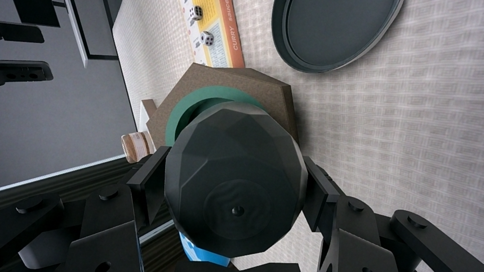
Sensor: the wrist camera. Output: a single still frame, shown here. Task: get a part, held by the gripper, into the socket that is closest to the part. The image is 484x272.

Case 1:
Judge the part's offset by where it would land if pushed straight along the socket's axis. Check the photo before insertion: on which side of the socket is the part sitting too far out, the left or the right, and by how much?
The right, 15 mm
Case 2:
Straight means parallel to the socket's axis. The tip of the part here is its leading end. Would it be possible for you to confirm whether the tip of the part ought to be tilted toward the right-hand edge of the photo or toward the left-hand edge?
It ought to be tilted toward the right-hand edge.
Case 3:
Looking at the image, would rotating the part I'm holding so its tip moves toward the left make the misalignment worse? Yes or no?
Yes
